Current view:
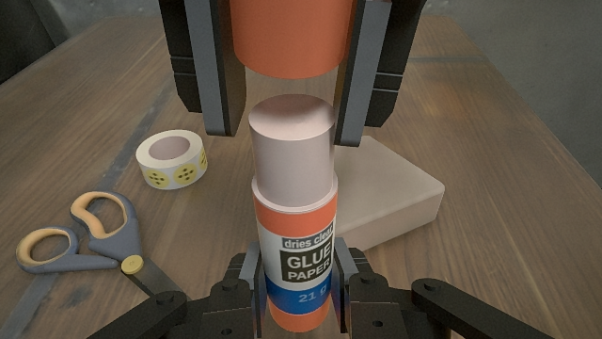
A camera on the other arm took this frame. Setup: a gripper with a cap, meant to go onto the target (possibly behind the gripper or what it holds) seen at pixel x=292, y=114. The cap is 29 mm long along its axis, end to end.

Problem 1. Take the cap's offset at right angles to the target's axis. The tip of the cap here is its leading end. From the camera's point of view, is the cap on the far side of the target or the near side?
The far side
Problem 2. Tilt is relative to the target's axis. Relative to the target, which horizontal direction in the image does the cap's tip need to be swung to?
Right
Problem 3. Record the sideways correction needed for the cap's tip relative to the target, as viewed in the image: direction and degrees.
Right, 4°
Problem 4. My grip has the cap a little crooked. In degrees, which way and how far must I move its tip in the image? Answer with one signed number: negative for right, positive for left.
-4°
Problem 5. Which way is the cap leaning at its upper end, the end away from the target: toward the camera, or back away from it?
Toward the camera
